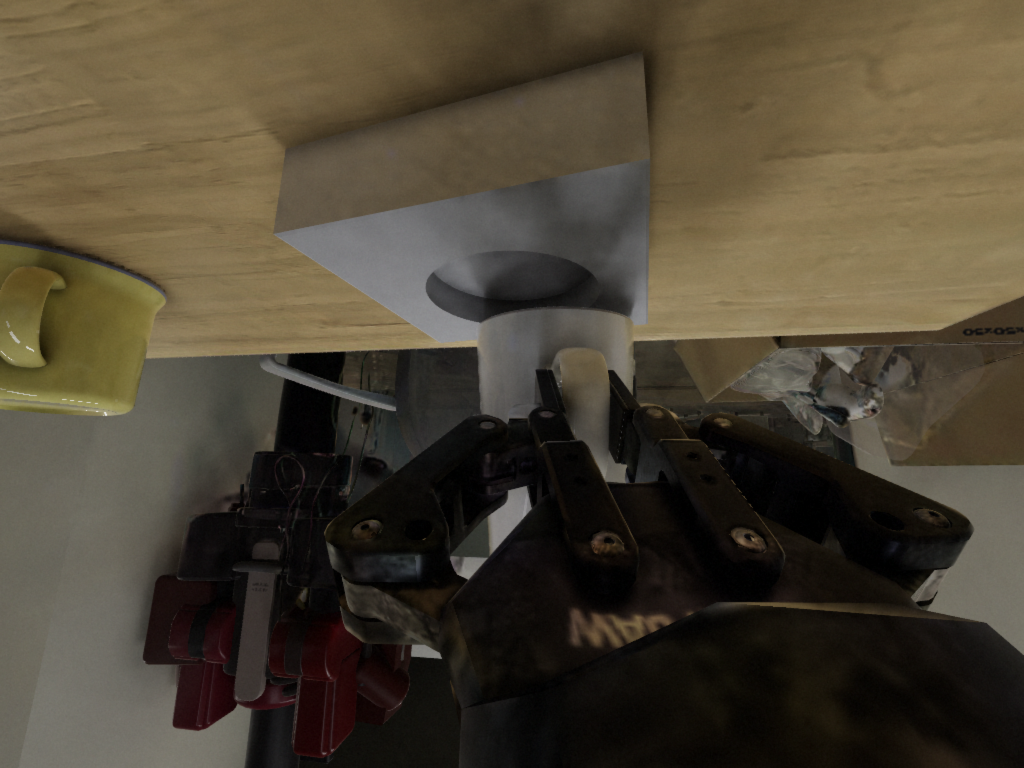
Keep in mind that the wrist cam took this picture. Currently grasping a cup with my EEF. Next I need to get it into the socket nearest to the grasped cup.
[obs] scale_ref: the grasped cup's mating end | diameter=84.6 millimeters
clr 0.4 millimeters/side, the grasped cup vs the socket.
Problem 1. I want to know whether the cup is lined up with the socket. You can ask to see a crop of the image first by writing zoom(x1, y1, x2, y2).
zoom(310, 80, 750, 520)
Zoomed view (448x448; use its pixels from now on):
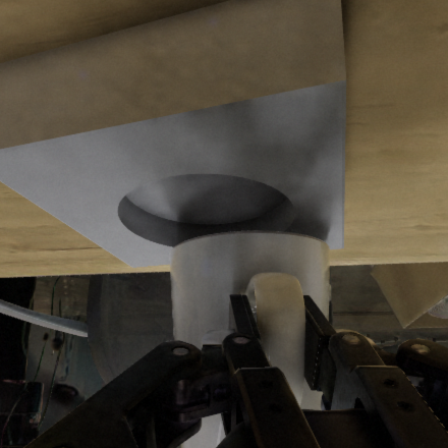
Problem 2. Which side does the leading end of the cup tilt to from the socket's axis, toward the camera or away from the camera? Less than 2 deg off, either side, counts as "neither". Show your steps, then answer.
If it were straight, the cup would be seen about 70° from end-on
It's seen about 76° from end-on
Its tail end leans 76 - 70 = 6° away from the camera, so its leading end points toward the camera
So: toward
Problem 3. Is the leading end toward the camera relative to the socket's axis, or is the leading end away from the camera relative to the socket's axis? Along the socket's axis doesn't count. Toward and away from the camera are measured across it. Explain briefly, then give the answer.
Leading end at [248, 253], socket at [206, 219]
Gap along the axis ≈ 8.8 mm
Pushed straight in, it lands at [248, 237]
Its miss has a component of 18.1 px away from the camera
Scale that way ≈ 0.78 px/mm
Offset = 18.1 / 0.78 = 23.2 mm
So: away
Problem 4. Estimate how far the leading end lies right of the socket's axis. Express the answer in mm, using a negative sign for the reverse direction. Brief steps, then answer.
Leading end at [248, 253], socket at [206, 219]
Gap along the axis ≈ 8.8 mm
Pushed straight in, it lands at [248, 237]
Its miss has a component of 41.5 px right
Scale that way ≈ 1.95 px/mm
Offset = 41.5 / 1.95 = 21.3 mm
So: 21.3
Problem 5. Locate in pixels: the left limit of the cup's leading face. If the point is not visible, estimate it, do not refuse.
[169, 254]
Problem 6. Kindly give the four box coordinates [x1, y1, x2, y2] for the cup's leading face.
[169, 229, 329, 269]
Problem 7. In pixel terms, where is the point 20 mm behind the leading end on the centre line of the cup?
[248, 290]
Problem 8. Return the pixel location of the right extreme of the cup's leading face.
[328, 251]
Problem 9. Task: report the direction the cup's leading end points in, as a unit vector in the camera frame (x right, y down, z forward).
[-0.01, -0.99, 0.11]
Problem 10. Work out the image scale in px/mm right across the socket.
2.0
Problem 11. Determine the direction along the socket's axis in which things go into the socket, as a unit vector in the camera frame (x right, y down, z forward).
[0.01, -0.98, 0.21]
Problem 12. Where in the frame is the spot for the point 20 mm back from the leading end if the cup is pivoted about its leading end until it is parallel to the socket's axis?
[248, 289]
